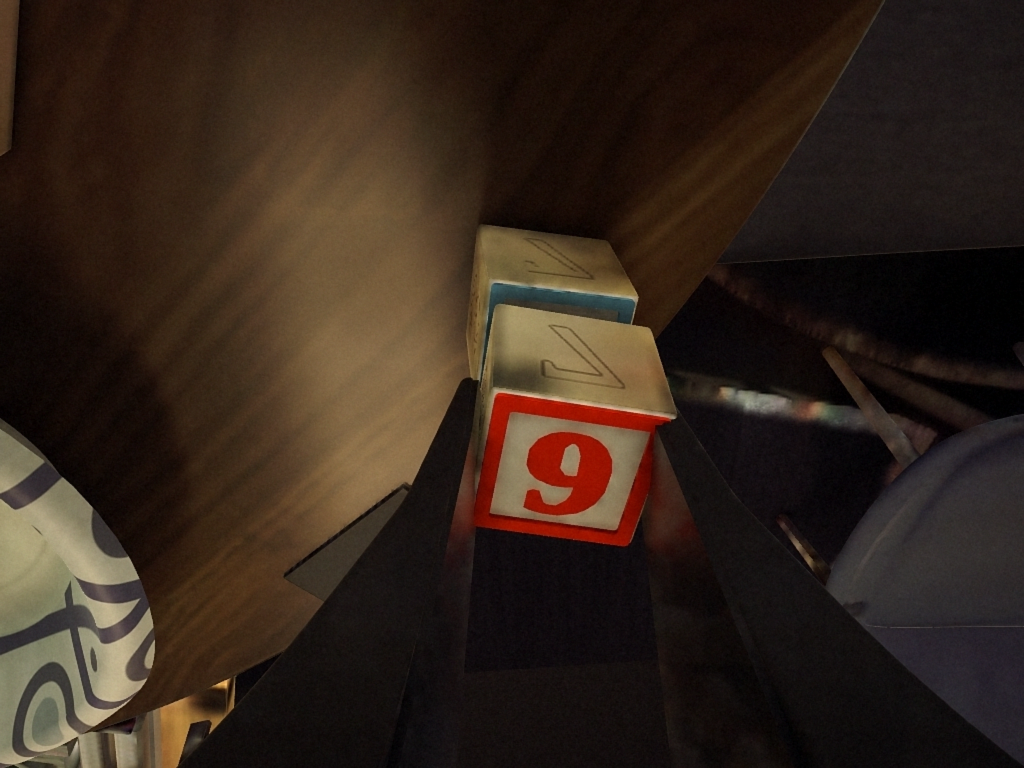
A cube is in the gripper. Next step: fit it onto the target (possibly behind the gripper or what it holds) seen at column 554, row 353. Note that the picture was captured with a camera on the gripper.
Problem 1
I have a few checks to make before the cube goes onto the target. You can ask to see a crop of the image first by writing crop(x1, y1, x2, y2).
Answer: crop(390, 220, 760, 590)
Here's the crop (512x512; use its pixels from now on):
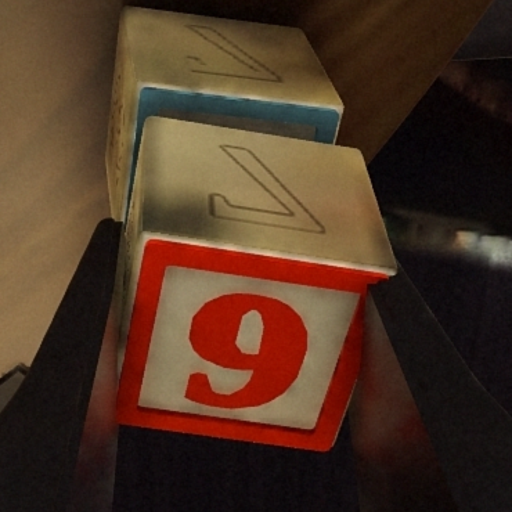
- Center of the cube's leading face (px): (233, 220)
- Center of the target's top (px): (226, 184)
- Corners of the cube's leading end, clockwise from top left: (145, 111), (363, 145), (309, 315), (115, 288)
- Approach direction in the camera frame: [-0.07, -0.57, 0.82]
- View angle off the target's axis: 33°
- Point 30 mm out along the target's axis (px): (255, 318)
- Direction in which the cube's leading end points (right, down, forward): [0.02, -0.57, 0.82]
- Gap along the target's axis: 5.5 mm
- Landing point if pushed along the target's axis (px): (228, 199)
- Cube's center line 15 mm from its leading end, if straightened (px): (246, 285)
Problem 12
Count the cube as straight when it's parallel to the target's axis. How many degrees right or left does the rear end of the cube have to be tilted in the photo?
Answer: 5° right.
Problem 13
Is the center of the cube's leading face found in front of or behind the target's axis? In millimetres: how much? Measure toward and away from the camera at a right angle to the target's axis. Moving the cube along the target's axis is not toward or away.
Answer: 2.5 mm behind
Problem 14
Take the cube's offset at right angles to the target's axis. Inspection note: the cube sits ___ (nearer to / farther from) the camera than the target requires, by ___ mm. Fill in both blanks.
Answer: Farther from, 2.5 mm
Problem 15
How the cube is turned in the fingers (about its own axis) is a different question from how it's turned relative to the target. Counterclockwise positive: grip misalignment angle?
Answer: -10°
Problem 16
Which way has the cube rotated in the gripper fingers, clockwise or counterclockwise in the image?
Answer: Clockwise
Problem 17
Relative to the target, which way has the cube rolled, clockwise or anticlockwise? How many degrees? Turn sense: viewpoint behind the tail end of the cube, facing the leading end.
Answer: 1° clockwise
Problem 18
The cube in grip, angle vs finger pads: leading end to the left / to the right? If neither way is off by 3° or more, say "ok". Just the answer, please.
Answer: ok
